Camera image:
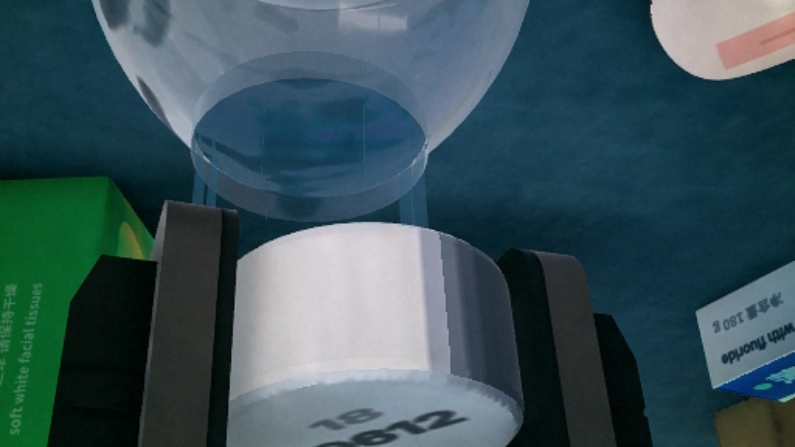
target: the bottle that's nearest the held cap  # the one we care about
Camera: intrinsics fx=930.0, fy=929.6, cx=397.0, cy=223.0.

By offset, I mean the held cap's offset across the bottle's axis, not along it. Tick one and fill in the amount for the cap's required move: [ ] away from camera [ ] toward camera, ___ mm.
Toward camera, 3.5 mm
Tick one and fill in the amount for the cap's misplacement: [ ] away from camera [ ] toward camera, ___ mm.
Away from camera, 3.5 mm
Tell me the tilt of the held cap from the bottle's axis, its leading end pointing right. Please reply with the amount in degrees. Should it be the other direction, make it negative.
-1
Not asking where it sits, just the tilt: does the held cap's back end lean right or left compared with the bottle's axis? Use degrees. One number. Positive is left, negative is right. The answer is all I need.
-1
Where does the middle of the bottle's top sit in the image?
(309, 253)
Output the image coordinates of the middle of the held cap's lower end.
(362, 294)
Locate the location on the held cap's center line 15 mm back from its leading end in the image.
(366, 431)
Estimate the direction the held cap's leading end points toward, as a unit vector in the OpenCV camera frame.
[-0.05, -0.84, 0.54]
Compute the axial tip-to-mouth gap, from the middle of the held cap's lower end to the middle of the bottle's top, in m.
0.0029 m
